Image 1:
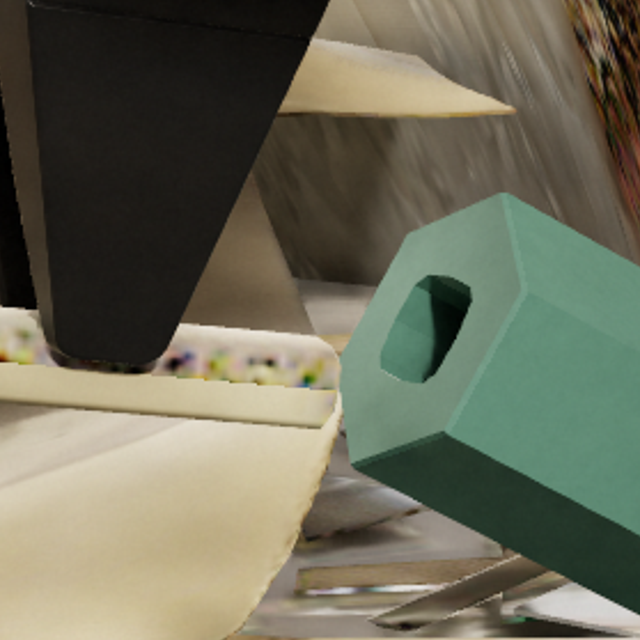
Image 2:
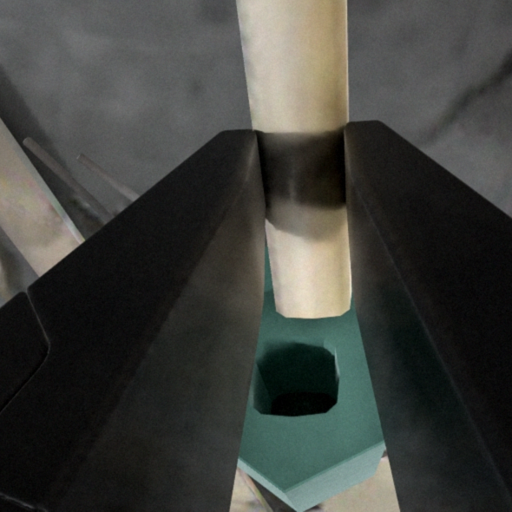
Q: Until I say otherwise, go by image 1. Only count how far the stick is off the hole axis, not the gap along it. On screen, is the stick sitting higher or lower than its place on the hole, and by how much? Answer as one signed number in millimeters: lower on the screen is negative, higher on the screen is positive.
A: -9.5 mm
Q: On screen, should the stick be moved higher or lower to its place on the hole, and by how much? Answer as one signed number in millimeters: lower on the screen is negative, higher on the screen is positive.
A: +9.5 mm
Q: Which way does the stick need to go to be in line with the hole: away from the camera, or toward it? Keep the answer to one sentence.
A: It needs to go toward the camera.
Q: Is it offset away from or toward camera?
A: Away
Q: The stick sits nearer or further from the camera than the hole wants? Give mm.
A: Further, 2.6 mm.
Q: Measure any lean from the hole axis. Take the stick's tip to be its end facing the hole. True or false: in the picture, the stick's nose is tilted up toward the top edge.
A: True
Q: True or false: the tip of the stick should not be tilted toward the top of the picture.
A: True
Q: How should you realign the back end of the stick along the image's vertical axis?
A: Tilt it up
